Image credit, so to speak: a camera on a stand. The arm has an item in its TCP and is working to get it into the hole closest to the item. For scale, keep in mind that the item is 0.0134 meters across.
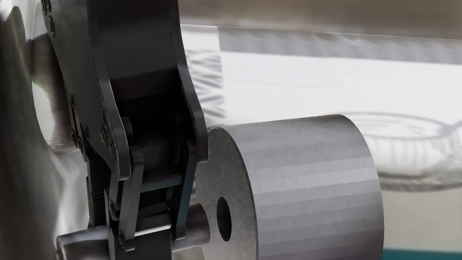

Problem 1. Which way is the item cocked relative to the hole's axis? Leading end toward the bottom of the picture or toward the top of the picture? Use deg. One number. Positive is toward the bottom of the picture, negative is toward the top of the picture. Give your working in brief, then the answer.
Leading end at [203, 222]
30 mm back along its center line: [113, 244]
If it were straight, that would be at [112, 234]
The difference has a component of 10.7 px toward the bottom of the picture
At about 3.21 px/mm, that's 10.7 / 3.21 = 3.3 mm
Its tail end leans asin(3.3 / 30) = 6° that way, so its leading end points toward the top of the picture
Final answer: -6
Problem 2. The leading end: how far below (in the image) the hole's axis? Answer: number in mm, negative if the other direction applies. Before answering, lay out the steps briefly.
Leading end at [203, 222], hole at [224, 219]
Gap along the axis ≈ 6.9 mm
Pushed straight in, it lands at [224, 219]
Its miss has a component of 0.8 px toward the bottom of the picture
Scale that way ≈ 3.13 px/mm
Offset = 0.8 / 3.13 = 0.3 mm
Final answer: 0.3
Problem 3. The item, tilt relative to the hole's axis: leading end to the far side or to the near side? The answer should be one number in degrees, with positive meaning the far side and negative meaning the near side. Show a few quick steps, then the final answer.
Leading end at [203, 222]
30 mm back along its center line: [113, 244]
If it were straight, that would be at [112, 234]
The difference has a component of 1.1 px to the far side
At about 0.75 px/mm, that's 1.1 / 0.75 = 1.5 mm
Its tail end leans asin(1.5 / 30) = 3° that way, so its leading end points to the near side
Final answer: -3
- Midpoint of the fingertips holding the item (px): [131, 253]
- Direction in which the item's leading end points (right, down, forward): [0.94, -0.21, 0.28]
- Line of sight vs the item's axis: 76°
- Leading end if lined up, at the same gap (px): [203, 221]
